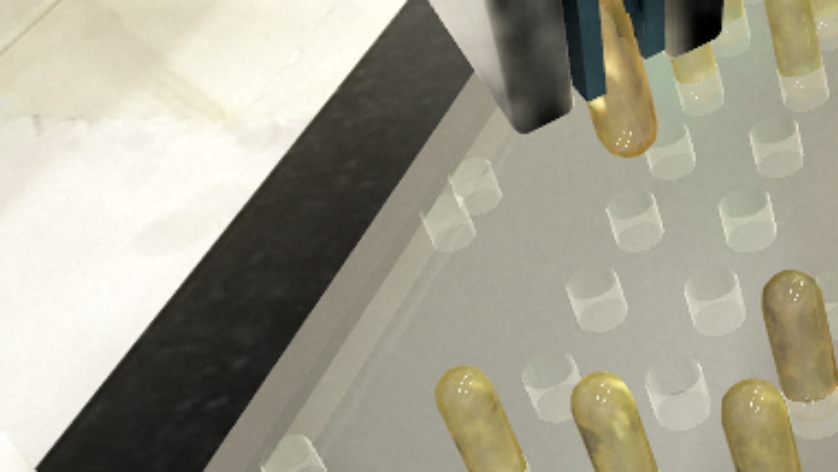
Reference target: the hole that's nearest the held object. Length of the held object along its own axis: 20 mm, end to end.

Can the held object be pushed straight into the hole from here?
No. Swing the held object's top 5° farther from the camera, pivoting on its lower end. Shift the held object 3.0 mm left and 4.1 mm closer to the camera. Then guide it straight in.
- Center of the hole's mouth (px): (672, 375)
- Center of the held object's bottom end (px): (634, 151)
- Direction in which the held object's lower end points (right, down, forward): [0.26, 0.64, 0.72]
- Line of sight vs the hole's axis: 48°
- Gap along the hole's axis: 26.3 mm
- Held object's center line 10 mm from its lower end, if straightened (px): (608, 63)
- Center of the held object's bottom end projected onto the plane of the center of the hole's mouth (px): (691, 344)
